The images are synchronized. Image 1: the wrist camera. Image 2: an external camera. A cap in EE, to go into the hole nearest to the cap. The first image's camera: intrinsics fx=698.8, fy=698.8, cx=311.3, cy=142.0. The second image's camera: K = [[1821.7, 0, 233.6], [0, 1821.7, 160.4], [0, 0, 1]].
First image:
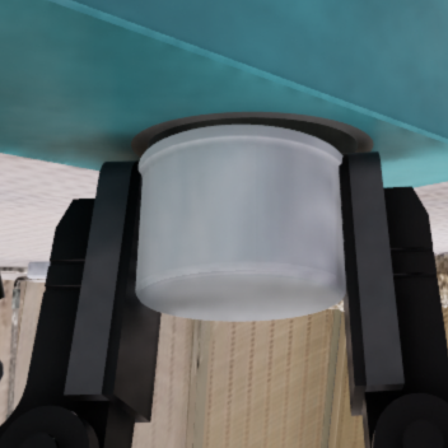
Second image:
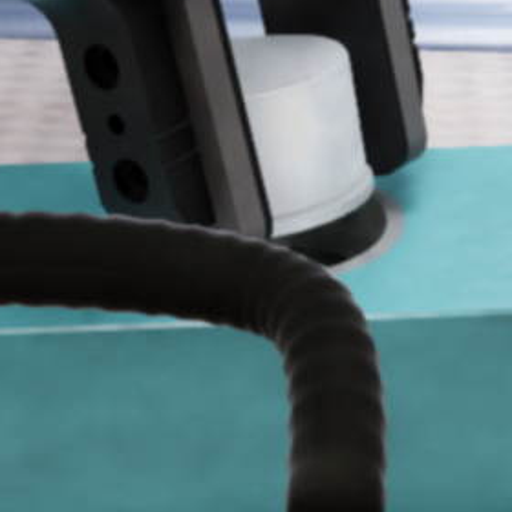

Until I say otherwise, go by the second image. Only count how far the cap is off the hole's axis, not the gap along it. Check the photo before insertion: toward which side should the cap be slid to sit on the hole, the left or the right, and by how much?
The right, 1.4 mm

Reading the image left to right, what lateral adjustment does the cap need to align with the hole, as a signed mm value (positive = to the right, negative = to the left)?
+1.4 mm

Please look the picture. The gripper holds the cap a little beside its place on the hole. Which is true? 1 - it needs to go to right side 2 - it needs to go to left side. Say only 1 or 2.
1

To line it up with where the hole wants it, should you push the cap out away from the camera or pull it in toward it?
Push out

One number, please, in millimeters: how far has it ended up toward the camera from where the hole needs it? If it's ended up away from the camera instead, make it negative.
+0.9 mm

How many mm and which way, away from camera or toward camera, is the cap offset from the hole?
0.9 mm toward the camera.

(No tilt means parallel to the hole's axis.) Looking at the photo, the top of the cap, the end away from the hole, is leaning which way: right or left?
left

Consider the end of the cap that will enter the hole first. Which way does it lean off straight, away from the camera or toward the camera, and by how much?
Toward the camera, 7°

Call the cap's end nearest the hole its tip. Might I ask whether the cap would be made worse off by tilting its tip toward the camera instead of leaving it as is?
Yes

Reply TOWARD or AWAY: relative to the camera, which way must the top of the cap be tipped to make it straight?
TOWARD
